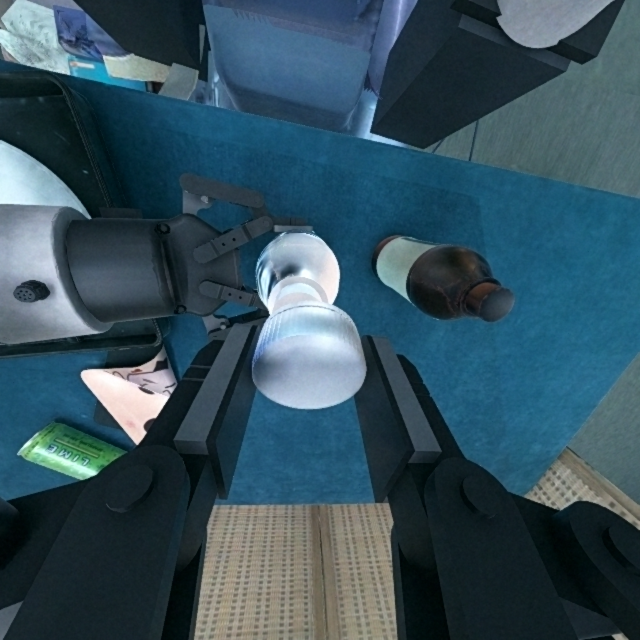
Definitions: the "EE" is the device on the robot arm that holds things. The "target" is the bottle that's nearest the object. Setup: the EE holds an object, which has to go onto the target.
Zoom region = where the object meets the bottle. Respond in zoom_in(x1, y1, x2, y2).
zoom_in(220, 250, 400, 430)
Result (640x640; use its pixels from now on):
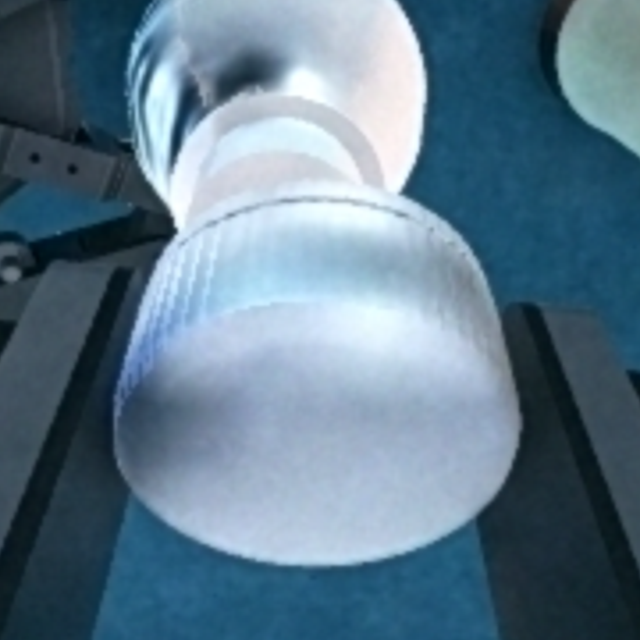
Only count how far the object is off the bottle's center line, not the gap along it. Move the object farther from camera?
Yes
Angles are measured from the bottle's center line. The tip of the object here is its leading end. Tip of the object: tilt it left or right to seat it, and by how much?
Left by 4°
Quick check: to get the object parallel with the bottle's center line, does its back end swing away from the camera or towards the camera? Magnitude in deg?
15 degrees towards
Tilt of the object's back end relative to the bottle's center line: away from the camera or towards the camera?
Away
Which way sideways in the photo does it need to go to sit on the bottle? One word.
left
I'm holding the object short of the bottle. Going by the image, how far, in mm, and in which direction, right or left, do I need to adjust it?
4.1 mm, left
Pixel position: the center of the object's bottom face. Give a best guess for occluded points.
(319, 316)
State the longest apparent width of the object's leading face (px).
340
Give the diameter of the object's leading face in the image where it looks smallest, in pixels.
248
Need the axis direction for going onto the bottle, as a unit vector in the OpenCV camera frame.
[-0.09, -0.40, 0.91]
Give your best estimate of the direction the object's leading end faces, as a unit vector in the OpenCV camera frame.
[-0.02, -0.63, 0.78]
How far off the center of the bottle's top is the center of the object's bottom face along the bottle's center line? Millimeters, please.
31.1 mm
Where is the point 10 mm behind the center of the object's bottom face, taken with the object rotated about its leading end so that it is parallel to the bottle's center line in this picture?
(325, 372)
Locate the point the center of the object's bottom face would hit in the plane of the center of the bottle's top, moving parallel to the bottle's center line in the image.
(308, 203)
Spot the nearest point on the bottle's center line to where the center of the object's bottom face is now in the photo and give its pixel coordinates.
(280, 366)
